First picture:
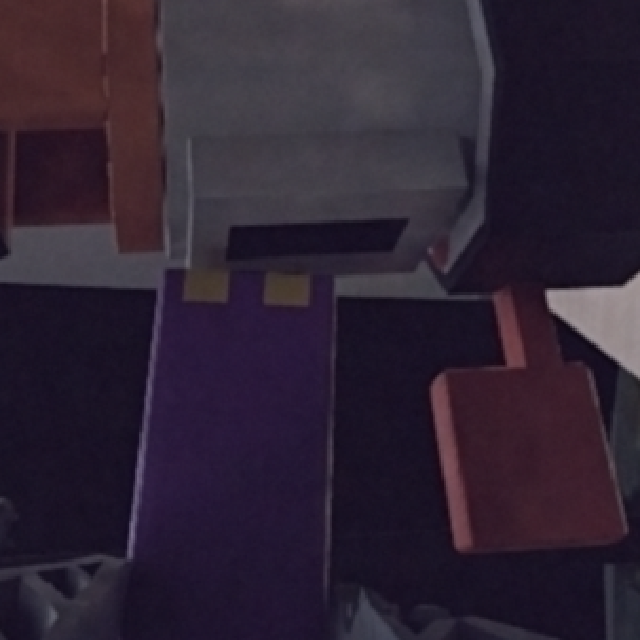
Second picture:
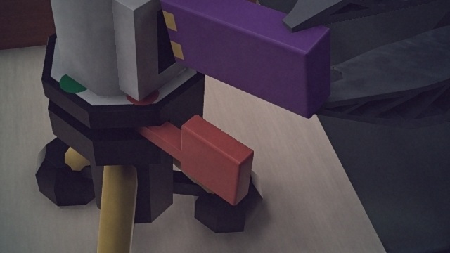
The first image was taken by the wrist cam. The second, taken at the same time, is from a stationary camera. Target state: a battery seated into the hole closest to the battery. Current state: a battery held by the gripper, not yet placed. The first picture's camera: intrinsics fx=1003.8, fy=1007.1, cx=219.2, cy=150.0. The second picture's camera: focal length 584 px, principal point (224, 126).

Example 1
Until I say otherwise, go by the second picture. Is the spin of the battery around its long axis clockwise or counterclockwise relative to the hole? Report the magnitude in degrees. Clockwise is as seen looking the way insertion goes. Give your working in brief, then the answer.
Across its leading end, its midline runs from (166, 32) to (191, 10)
Matched to the hole, that would run from (165, 30) to (192, 13)
So it's rolled about 8° counterclockwise
Answer: 8 deg counterclockwise
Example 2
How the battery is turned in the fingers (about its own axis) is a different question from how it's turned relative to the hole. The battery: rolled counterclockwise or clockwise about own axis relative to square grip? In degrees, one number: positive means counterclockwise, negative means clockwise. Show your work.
Across its leading end, its midline runs from (166, 32) to (191, 10)
Square in the fingers, that would run from (165, 30) to (192, 13)
So it's rolled about 8° counterclockwise
Answer: 8
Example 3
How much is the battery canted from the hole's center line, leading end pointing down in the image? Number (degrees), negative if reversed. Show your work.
Leading end at (179, 21)
30 mm back along its center line: (260, 53)
If it were straight, that would be at (259, 66)
The difference has a component of 12.2 px up in the image
At about 3.63 px/mm, that's 12.2 / 3.63 = 3.4 mm
Its rear end leans asin(3.4 / 30) = 7° that way, so its leading end points down in the image
Answer: 7
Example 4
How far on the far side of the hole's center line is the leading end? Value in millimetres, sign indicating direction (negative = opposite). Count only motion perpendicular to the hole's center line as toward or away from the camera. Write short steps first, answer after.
The second picture: leading end at (179, 21), hole at (172, 35)
The first picture: leading end at (250, 284), hole at (315, 240)
Let g be the gap along the axis, d the offset away from the second picture's camera, and s the offset downward in the second picture
s ≈ -4.8 mm
In the second picture it looks -0.2 mm out along the axis: 0.85 g + 0.53 d + 0.01 s = -0.2
In the first picture it looks -9.8 mm across the axis (right is positive): 0.82 d + 0.57 s = -9.8
Solving: g = 5.2 mm, d = -8.6 mm
Answer: -8.6
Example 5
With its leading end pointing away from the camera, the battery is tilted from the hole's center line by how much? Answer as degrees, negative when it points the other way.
6
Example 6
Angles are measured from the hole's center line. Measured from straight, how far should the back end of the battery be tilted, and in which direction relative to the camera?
6°, away from the camera
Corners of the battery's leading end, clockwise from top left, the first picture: (161, 264), (336, 272), (335, 302), (172, 294)
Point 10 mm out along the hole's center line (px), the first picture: (323, 307)
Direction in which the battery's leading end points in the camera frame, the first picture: [0.08, -0.88, 0.47]
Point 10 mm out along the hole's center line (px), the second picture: (195, 49)
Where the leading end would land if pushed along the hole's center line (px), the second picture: (166, 14)
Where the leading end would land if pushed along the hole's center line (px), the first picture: (247, 249)
